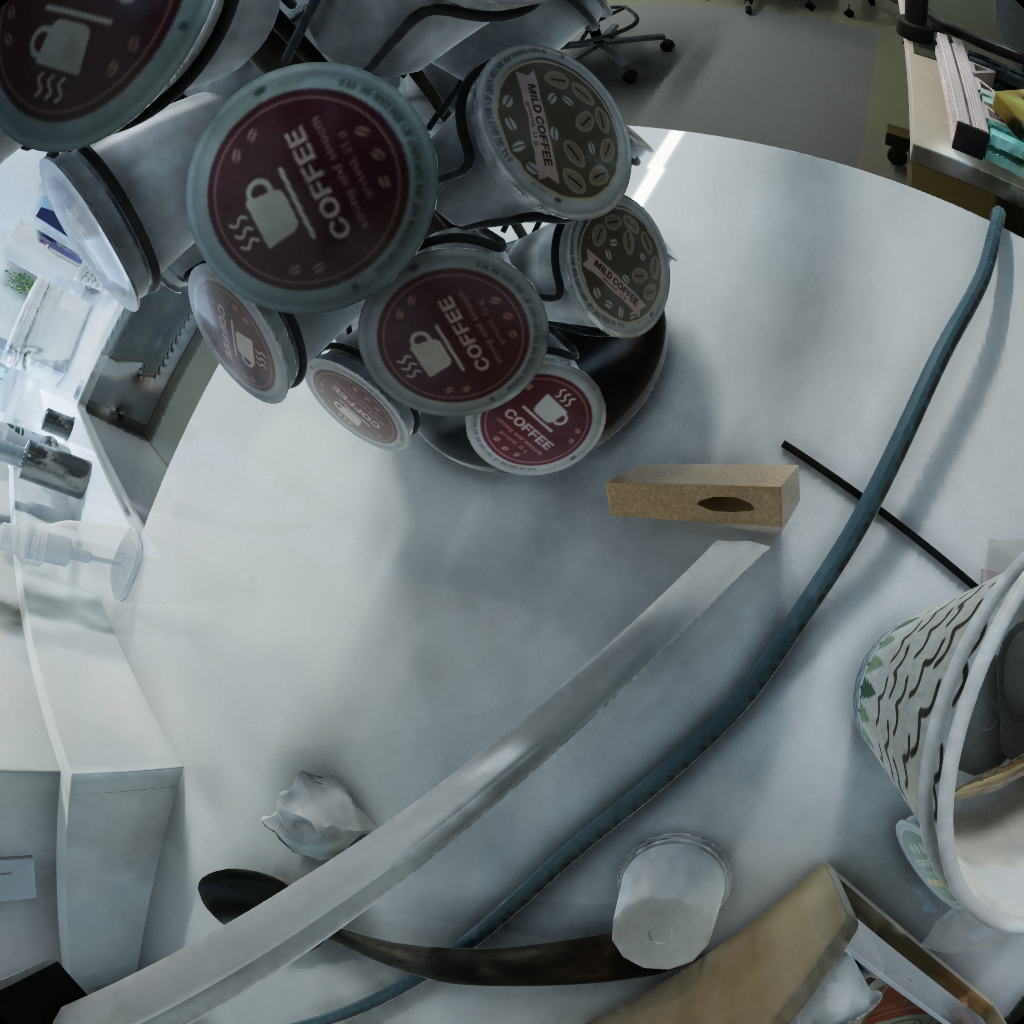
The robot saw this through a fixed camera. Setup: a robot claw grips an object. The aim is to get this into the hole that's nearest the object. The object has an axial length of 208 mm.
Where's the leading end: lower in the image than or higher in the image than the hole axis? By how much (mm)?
Lower, 8.4 mm
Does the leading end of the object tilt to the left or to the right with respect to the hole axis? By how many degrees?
Left, 3°
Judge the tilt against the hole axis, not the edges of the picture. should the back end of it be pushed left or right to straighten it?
left
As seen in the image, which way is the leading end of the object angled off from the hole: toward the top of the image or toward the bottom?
bottom
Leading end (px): (743, 542)
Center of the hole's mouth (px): (725, 504)
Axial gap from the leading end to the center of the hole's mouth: 2.3 mm
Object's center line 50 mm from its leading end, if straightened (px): (663, 630)
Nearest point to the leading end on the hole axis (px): (722, 506)
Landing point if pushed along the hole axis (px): (745, 539)
